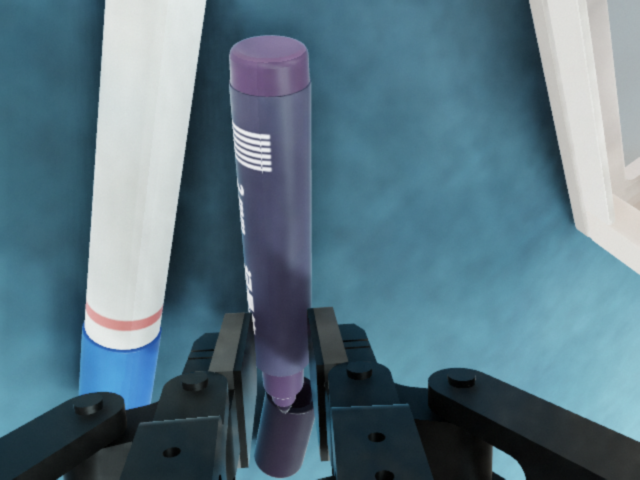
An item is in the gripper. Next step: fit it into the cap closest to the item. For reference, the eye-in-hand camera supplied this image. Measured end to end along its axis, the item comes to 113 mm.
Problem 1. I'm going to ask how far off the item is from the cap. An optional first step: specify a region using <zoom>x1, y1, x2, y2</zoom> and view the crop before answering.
<zoom>190, 330, 340, 480</zoom>
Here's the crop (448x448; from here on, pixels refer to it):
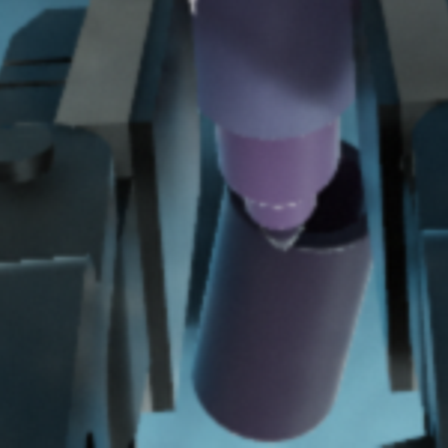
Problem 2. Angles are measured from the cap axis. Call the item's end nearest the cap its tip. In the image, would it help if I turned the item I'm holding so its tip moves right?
No
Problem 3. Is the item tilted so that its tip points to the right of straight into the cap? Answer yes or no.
yes
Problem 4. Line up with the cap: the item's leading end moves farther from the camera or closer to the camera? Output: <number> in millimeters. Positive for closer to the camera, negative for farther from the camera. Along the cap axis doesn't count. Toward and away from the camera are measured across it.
-9.5
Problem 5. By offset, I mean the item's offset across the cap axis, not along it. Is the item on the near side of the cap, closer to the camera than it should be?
Yes
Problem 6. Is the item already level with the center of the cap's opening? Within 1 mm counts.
yes
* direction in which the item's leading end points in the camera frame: [-0.01, 0.80, 0.60]
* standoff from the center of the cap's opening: 0.8 mm
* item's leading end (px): [282, 243]
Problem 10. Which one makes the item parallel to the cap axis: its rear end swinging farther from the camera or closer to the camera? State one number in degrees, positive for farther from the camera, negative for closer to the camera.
+7
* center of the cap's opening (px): [308, 186]
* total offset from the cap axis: 9.6 mm
